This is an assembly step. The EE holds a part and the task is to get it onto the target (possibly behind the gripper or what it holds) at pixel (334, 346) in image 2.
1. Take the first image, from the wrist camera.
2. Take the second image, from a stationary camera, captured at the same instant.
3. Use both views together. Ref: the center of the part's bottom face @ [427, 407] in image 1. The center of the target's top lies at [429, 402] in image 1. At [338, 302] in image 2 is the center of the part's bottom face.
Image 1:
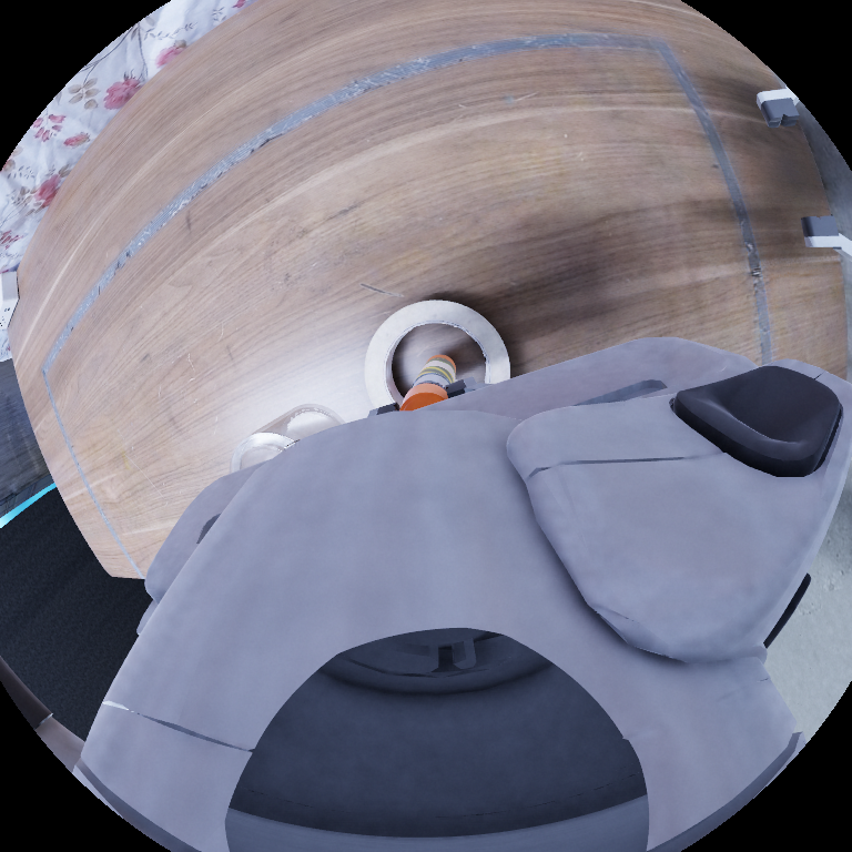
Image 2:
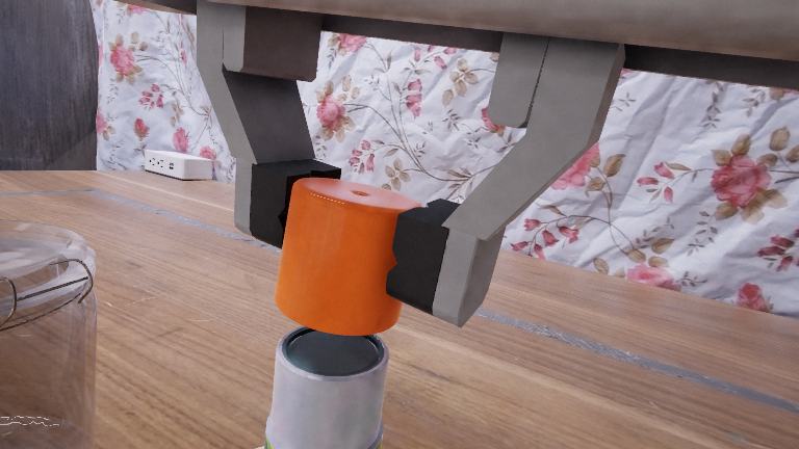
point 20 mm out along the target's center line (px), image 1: [425, 413]
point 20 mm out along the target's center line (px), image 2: [343, 259]
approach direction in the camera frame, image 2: [-0.13, 0.97, 0.21]
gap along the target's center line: 10.4 mm
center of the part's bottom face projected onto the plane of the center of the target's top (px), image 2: [334, 347]
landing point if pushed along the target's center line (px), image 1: [429, 402]
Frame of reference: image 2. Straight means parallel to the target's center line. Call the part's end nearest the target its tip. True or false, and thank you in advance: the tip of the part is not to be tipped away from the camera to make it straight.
True
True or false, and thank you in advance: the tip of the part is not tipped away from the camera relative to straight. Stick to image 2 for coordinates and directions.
False
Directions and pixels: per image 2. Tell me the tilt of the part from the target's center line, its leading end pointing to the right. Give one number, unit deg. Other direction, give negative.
-5
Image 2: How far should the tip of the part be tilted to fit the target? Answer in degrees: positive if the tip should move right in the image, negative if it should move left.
+5°
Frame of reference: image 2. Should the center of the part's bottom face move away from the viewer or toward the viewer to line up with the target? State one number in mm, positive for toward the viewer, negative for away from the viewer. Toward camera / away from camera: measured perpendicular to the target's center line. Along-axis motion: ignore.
-0.1
